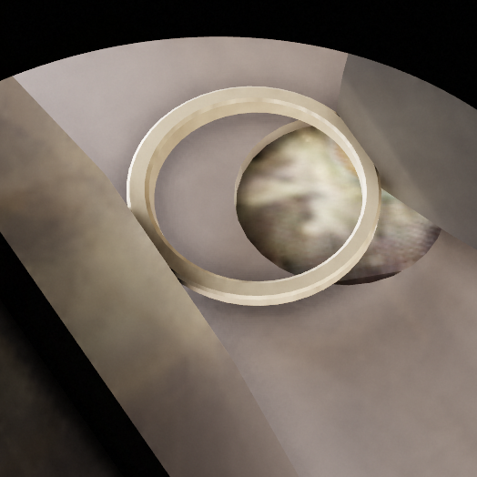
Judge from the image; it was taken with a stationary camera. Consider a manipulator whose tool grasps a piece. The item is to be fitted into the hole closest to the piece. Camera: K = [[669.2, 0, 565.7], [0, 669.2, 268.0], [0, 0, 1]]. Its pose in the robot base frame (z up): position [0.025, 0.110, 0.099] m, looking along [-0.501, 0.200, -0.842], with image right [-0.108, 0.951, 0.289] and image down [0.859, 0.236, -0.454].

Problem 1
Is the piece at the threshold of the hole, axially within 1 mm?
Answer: no
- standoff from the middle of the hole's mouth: 7 mm
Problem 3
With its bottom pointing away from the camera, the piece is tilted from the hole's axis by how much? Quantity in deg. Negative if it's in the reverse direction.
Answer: 9
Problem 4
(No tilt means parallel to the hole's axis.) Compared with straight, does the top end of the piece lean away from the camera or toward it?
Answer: toward
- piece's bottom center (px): [263, 197]
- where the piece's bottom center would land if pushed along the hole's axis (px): [267, 222]
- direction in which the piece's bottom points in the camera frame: [-0.32, 0.31, 0.90]
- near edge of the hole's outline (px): [354, 285]
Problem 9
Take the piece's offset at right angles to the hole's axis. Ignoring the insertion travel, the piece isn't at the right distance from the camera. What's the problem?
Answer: It's too close to the camera.
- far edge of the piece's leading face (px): [258, 98]
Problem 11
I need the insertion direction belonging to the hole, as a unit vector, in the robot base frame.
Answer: [0.00, 0.00, -1.00]
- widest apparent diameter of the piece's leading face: 247 px
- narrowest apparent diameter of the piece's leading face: 207 px
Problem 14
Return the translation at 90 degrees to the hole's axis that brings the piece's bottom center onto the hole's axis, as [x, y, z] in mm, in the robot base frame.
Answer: [-7.8, 8.9, 0.0]
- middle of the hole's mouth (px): [345, 194]
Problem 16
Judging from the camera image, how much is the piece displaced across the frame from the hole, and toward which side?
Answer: 11 mm toward the left
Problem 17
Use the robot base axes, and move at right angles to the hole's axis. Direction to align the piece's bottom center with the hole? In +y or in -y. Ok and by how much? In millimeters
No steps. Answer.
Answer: +y, 9 mm
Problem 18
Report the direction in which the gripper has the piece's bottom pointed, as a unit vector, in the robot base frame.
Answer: [-0.15, -0.05, -0.99]
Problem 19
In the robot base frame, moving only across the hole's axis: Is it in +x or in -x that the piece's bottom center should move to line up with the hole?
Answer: -x
